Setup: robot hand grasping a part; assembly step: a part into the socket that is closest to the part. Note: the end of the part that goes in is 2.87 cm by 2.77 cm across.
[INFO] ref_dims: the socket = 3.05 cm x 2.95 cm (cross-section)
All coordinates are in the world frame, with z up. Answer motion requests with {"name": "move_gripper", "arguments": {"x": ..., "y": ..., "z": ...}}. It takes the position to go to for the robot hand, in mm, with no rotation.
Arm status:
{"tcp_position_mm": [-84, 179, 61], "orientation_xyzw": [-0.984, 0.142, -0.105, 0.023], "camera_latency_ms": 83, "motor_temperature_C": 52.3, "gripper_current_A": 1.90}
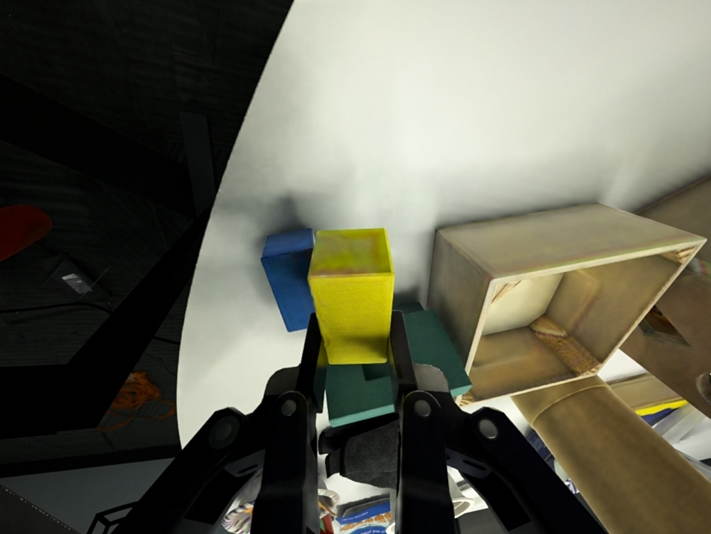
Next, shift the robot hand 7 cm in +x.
{"name": "move_gripper", "arguments": {"x": -14, "y": 179, "z": 61}}
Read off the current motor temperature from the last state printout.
52.3 C
